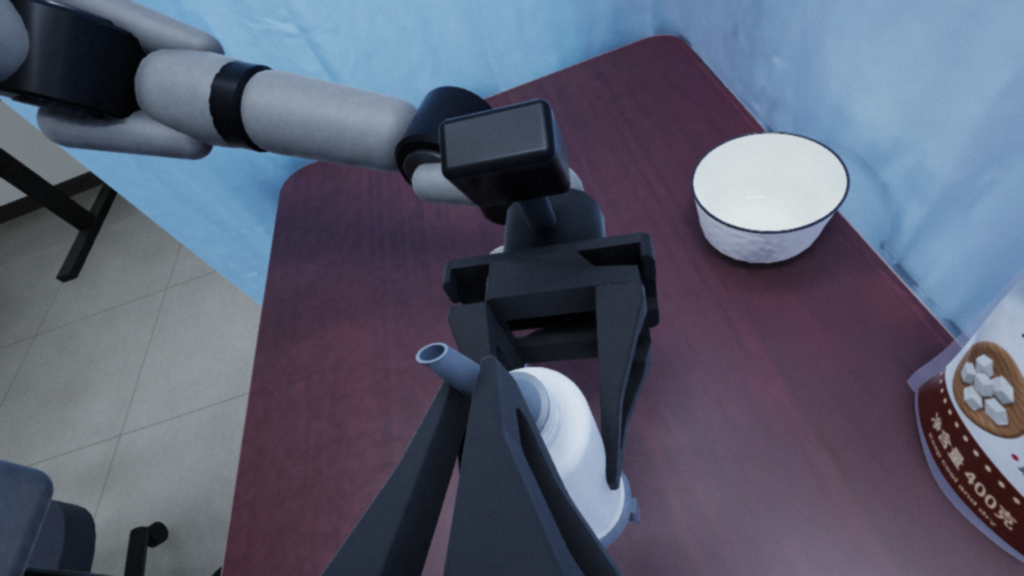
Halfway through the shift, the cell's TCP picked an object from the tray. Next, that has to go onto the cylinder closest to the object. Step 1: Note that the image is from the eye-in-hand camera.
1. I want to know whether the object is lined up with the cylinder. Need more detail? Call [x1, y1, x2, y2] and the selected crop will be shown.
[390, 250, 660, 520]
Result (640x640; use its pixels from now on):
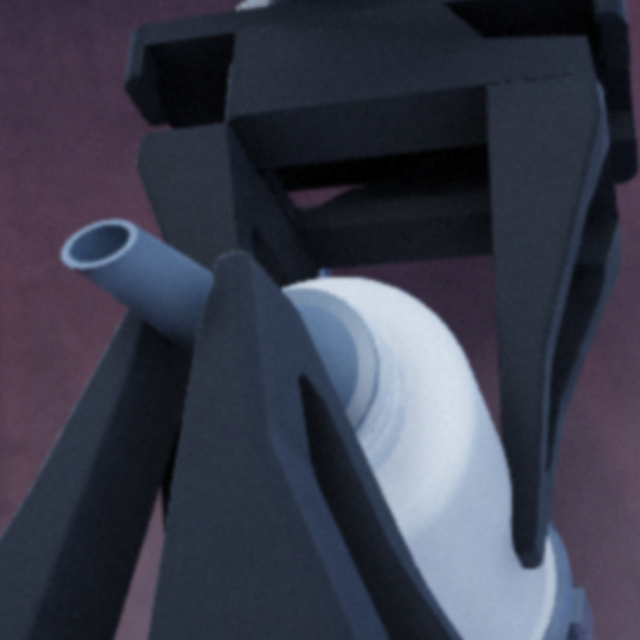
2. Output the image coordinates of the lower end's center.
[295, 375]
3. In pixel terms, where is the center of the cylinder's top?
[295, 372]
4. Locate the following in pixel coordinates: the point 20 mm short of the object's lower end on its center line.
[226, 328]
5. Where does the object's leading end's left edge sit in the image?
[215, 387]
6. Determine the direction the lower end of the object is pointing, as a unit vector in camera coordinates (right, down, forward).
[0.40, 0.46, 0.79]
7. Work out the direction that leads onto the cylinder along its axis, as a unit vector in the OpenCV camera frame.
[0.27, 0.56, 0.78]
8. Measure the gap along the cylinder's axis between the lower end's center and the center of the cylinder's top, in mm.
6.7
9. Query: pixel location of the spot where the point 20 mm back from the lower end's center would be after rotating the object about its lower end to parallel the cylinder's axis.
[249, 310]
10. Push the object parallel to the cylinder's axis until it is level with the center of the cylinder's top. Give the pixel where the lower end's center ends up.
[308, 394]
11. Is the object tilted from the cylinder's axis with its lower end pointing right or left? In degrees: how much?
8° right
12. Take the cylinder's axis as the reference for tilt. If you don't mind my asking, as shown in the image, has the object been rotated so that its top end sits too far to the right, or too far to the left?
Its top end sits 8° too far to the left.
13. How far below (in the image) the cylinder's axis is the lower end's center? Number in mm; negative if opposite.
+3.2
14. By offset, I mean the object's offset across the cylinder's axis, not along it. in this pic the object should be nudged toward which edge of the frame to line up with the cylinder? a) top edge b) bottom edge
a
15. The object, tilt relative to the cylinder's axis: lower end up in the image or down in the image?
Up
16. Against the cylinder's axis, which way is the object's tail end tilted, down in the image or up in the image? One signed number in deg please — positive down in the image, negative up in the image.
+5
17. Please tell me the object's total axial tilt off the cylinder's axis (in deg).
9
